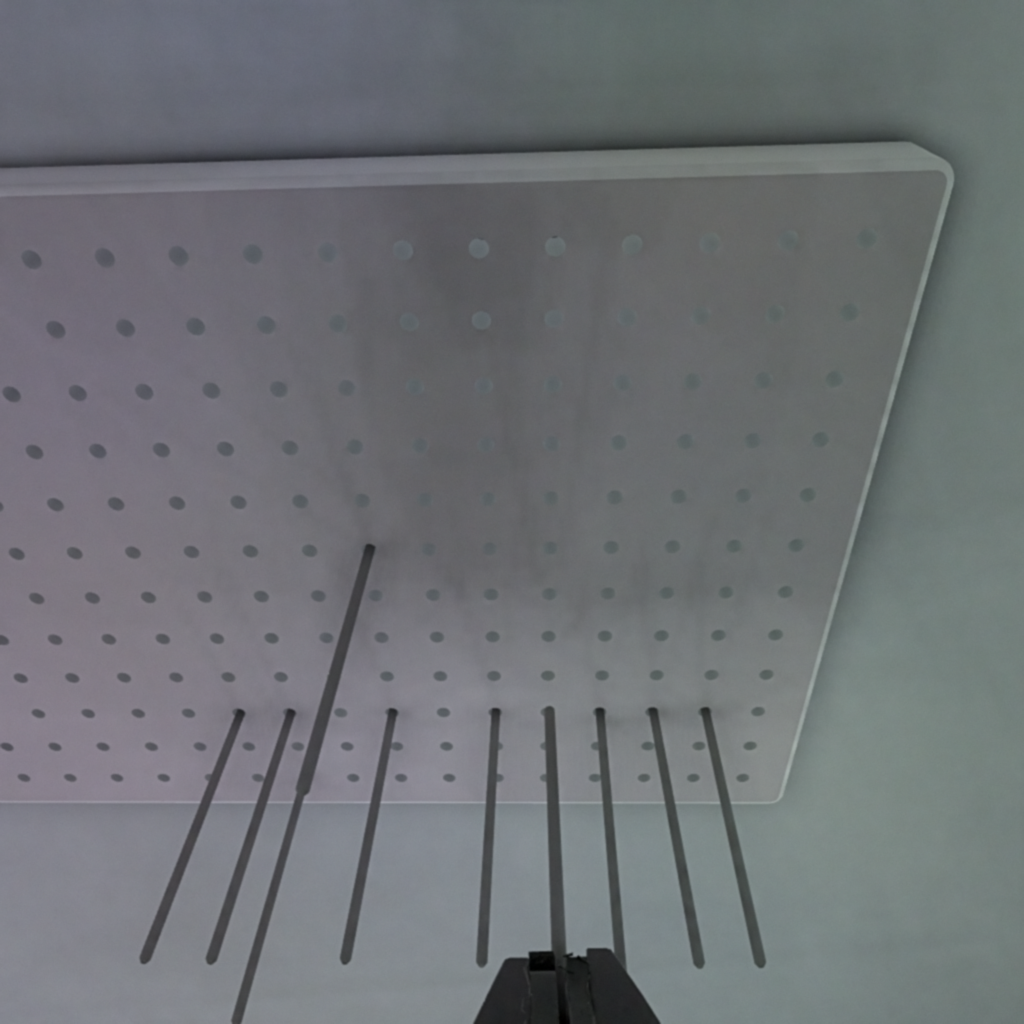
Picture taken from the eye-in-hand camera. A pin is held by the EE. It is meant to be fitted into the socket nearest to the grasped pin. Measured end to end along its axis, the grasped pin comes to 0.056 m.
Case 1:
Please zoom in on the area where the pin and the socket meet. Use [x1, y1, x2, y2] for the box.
[330, 490, 710, 870]
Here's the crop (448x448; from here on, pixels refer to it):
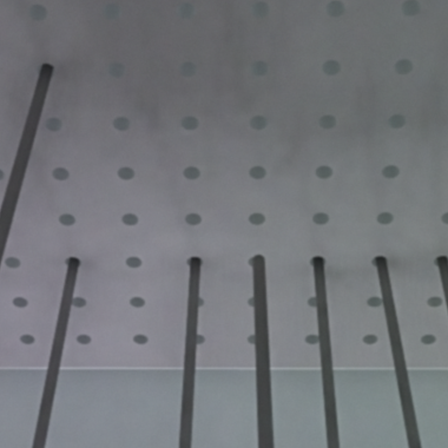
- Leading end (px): (258, 257)
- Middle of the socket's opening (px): (257, 172)
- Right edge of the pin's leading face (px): (264, 256)
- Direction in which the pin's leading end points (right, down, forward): [0.02, -0.40, 0.92]
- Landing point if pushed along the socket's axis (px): (257, 174)

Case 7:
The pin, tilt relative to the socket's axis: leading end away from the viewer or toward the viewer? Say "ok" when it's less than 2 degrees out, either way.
Away

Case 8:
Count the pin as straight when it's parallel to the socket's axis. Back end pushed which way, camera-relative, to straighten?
Away from the camera.

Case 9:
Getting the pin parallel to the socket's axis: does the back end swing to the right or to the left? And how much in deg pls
Left, 1 degree

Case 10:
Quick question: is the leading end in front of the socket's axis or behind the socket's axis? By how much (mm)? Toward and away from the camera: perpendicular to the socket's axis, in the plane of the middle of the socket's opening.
Behind, 0.4 mm
